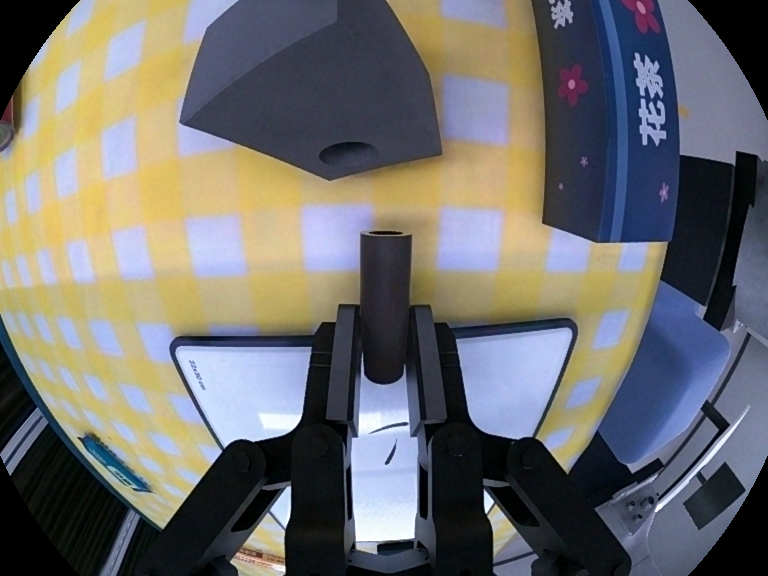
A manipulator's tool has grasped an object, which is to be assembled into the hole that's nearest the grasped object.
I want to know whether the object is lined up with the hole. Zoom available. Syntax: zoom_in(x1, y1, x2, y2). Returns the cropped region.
zoom_in(150, 20, 530, 400)
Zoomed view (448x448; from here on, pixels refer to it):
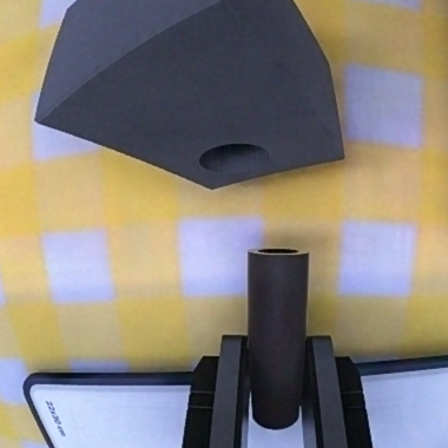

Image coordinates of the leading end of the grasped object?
(278,249)

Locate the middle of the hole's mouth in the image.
(234,159)

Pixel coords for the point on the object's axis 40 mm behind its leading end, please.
(276,395)

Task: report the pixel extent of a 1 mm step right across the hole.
4.3

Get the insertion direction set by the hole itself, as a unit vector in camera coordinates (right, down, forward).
[-0.07, -1.00, -0.03]

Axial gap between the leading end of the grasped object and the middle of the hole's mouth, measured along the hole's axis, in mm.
20.8 mm

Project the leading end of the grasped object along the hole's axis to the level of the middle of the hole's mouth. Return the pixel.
(272,171)

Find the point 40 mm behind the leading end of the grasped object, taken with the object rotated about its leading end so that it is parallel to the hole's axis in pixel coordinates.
(289,409)

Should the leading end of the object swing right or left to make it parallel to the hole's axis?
Left

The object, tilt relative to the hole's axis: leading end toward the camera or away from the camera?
Toward

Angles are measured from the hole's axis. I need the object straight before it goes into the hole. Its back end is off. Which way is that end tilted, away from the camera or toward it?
Away from the camera.

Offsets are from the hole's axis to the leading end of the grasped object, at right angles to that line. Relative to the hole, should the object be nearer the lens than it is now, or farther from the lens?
Nearer

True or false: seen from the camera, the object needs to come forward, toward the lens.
True

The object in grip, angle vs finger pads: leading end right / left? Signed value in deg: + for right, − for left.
0
